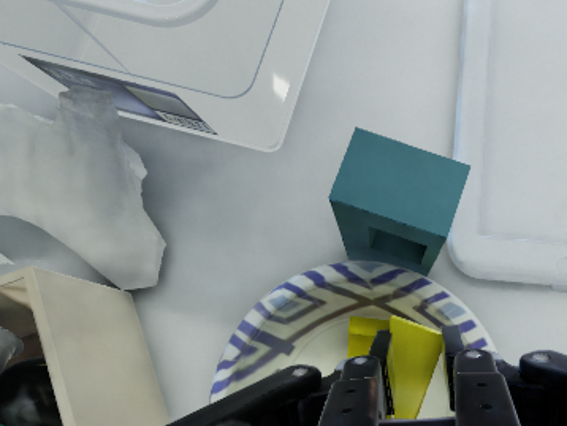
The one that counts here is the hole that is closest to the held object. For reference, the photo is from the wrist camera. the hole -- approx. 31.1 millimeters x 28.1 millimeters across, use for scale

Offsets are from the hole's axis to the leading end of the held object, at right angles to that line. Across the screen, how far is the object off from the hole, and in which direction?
21 mm to the right
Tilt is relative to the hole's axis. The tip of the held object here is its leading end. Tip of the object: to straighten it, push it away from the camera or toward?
Away
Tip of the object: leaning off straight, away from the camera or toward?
Toward
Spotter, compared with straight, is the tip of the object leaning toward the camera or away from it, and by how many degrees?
Toward the camera, 10°
